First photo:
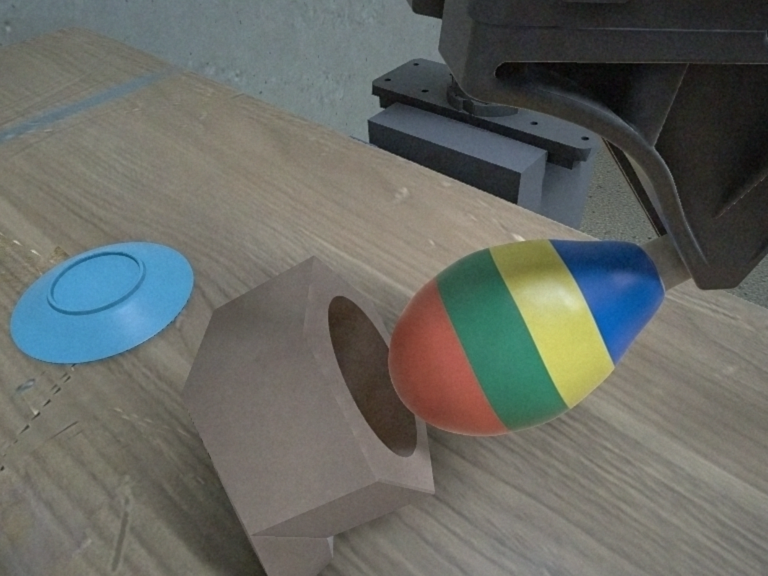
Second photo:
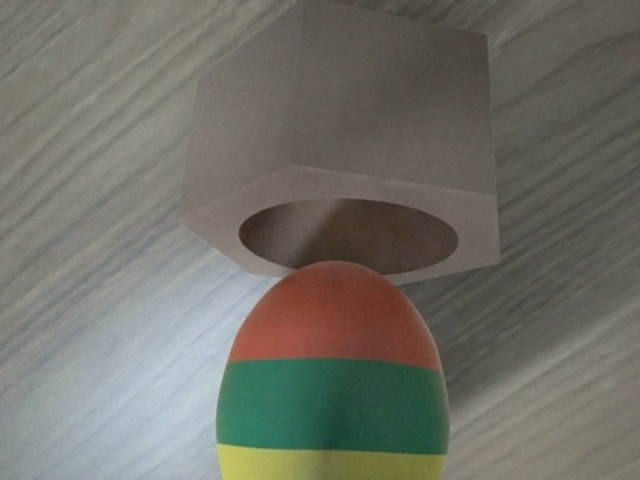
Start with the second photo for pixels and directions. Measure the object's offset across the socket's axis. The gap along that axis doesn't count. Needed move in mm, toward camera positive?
8.5 mm
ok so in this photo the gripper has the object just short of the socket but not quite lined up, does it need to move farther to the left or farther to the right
farther to the right
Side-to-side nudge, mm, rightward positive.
2.4 mm
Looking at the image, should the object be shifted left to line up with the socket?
No
